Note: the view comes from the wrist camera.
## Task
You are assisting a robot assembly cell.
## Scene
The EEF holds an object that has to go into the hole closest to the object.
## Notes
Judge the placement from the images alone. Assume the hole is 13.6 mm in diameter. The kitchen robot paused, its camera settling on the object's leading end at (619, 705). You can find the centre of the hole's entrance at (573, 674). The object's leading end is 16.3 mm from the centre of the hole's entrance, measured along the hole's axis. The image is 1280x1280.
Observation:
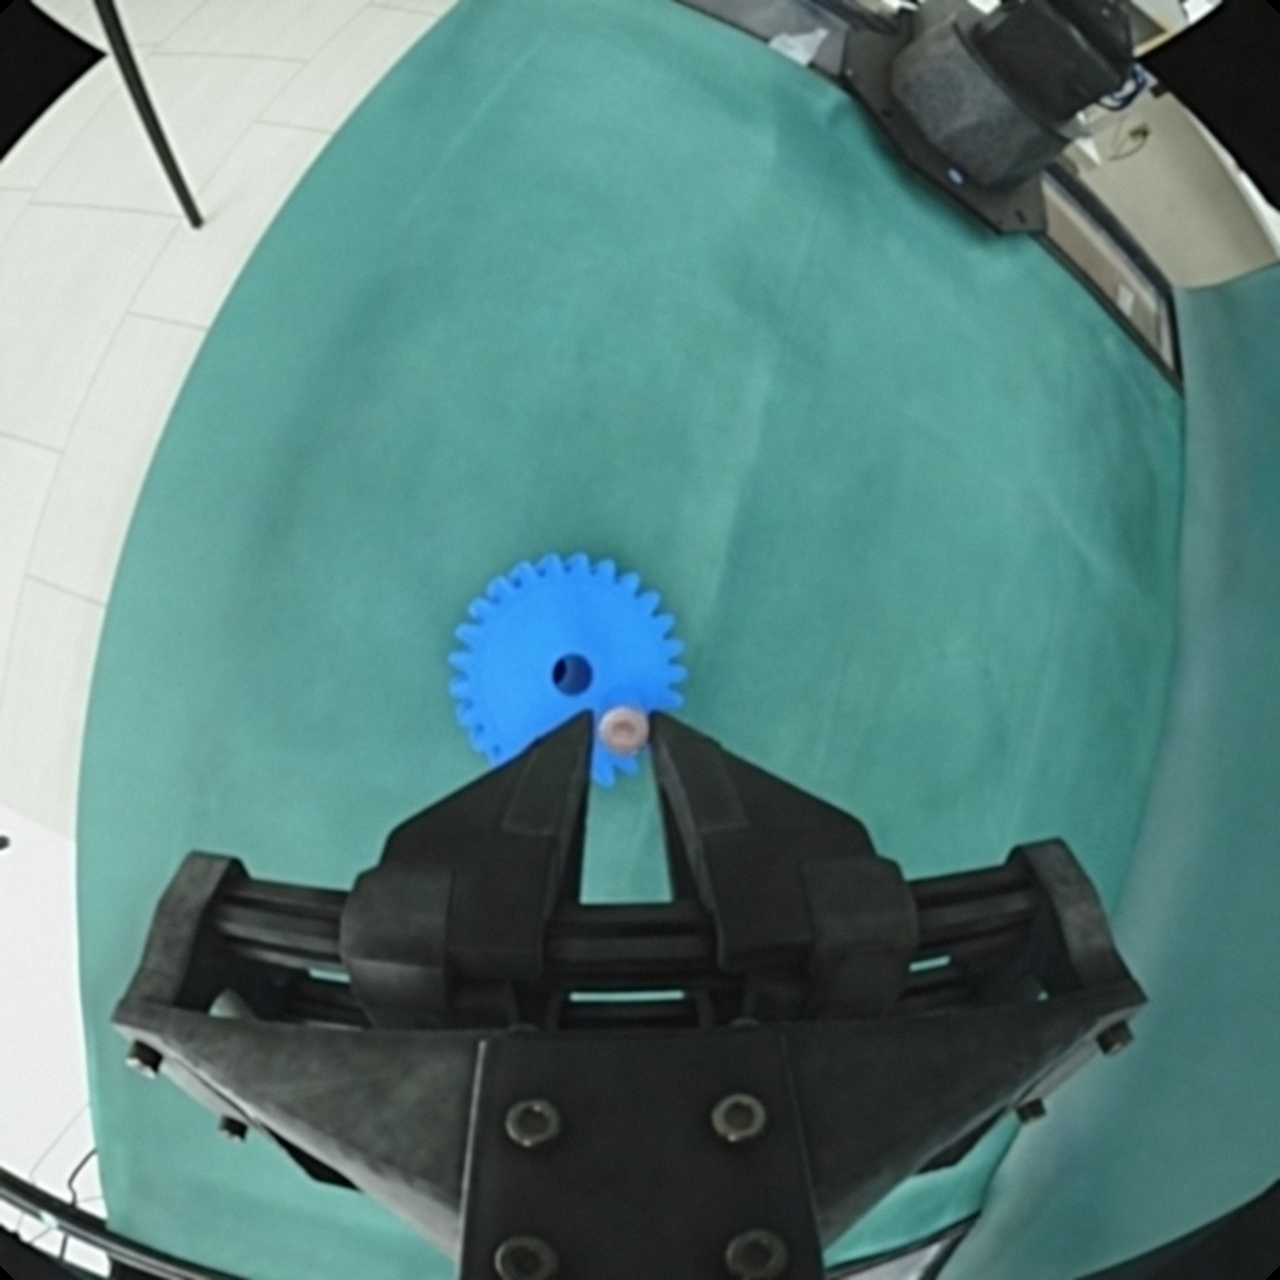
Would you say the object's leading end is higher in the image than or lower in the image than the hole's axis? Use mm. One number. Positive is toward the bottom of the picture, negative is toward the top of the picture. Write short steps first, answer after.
Leading end at (619, 705), hole at (573, 674)
Gap along the axis ≈ 16.3 mm
Pushed straight in, it lands at (605, 700)
Its miss has a component of 26.4 px toward the bottom of the picture
Scale that way ≈ 2.98 px/mm
Offset = 26.4 / 2.98 = 8.9 mm
=> 8.9

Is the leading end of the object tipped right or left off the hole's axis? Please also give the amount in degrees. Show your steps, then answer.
Leading end at (619, 705)
50 mm back along its center line: (624, 731)
If it were straight, that would be at (678, 726)
The difference has a component of 51.6 px left
At about 4.06 px/mm, that's 51.6 / 4.06 = 12.7 mm
Its tail end leans asin(12.7 / 50) = 15° that way, so its leading end points right
=> Right, 15°

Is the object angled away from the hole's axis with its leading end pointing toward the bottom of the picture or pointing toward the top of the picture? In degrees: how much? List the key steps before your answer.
Leading end at (619, 705)
50 mm back along its center line: (624, 731)
If it were straight, that would be at (678, 726)
The difference has a component of 4.0 px toward the bottom of the picture
At about 4.24 px/mm, that's 4.0 / 4.24 = 0.9 mm
Its tail end leans asin(0.9 / 50) = 1° that way, so its leading end points toward the top of the picture
=> Up, 1°
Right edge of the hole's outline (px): (593, 674)
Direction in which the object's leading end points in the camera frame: [-0.06, -0.02, 1.00]
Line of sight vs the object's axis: 7°
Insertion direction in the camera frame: [-0.31, 0.00, 0.95]
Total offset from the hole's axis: 14.2 mm
